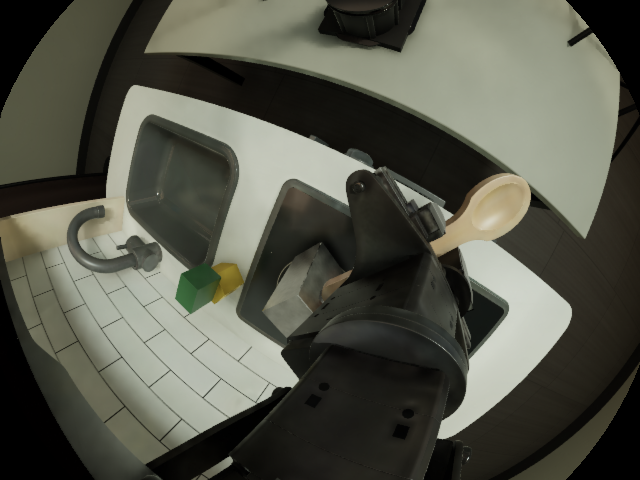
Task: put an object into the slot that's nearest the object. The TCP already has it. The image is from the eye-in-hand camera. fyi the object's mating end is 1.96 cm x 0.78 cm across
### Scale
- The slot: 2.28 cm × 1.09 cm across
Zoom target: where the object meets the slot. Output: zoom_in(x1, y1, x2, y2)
zoom_in(270, 240, 370, 340)
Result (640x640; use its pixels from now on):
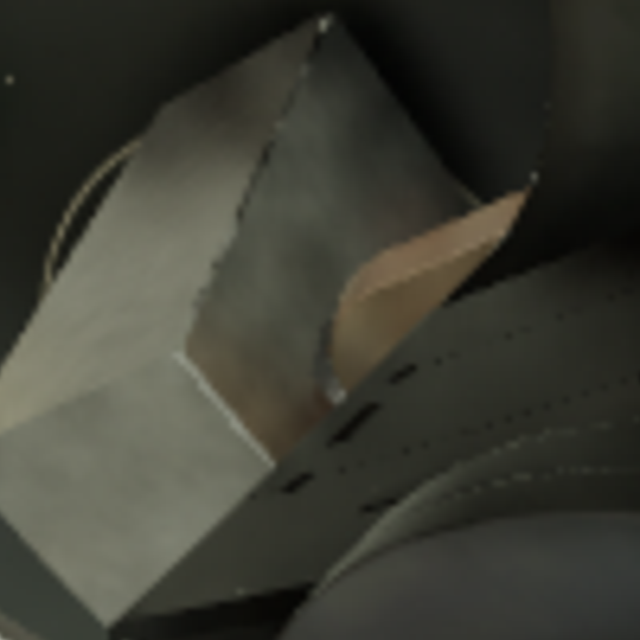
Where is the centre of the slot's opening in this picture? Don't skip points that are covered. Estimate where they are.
(375, 415)
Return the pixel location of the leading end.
(351, 374)
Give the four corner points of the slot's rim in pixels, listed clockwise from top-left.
(327, 316), (434, 453), (423, 513), (309, 372)
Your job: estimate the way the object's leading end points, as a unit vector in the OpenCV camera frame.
[-0.80, 0.47, 0.37]
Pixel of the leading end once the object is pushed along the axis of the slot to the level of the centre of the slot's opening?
(314, 391)
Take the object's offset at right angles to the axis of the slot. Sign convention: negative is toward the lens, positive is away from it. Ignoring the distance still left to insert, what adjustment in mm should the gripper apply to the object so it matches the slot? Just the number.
10.8
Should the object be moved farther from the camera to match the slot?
Yes
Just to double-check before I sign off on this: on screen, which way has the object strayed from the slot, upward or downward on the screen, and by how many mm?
Upward, 5.2 mm
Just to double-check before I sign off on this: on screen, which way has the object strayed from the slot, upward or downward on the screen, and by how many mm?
Upward, 5.2 mm
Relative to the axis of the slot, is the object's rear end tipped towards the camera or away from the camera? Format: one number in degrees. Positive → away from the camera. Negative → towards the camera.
-1
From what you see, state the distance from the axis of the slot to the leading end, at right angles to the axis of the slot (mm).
12.0
